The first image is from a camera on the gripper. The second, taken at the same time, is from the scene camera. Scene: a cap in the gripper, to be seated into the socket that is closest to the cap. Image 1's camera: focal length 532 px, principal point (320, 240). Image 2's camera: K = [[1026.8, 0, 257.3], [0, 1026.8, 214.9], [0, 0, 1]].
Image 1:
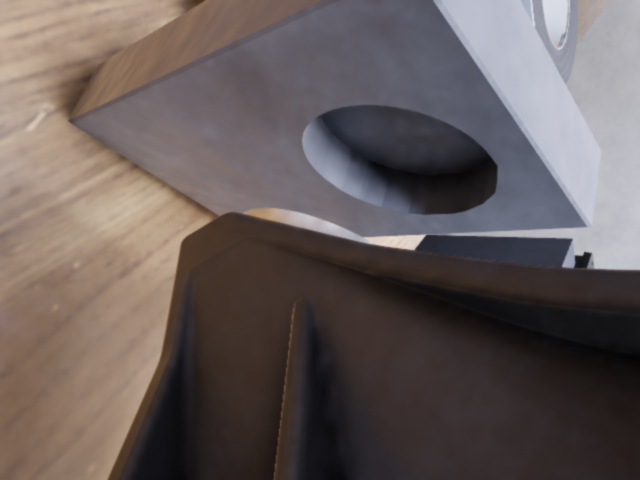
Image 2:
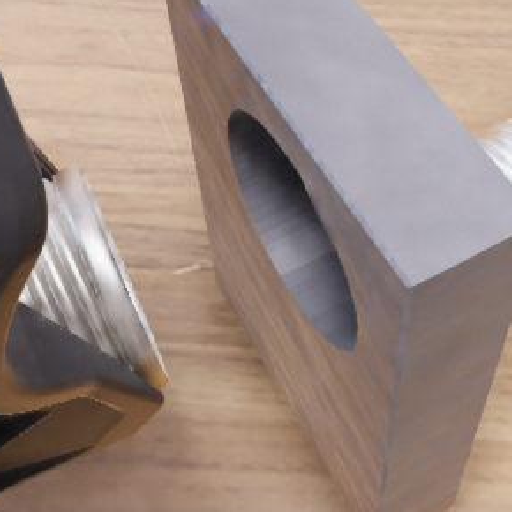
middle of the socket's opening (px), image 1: (396, 168)
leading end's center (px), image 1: (330, 262)
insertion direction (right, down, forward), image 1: [0.28, -0.90, 0.34]
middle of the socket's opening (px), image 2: (288, 231)
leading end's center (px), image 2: (124, 274)
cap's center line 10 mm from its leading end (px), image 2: (68, 297)
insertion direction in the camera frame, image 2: [0.88, -0.42, 0.22]
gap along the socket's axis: 27.0 mm
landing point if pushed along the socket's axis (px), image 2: (266, 207)
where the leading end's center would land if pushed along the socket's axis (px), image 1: (364, 149)
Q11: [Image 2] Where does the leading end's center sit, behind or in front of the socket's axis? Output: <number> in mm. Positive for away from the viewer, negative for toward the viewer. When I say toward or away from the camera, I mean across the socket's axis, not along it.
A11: 6.9
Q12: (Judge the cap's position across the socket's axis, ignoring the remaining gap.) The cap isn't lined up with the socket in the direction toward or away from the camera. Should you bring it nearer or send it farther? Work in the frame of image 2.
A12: Nearer
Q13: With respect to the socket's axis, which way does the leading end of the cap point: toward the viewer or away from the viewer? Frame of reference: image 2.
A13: toward
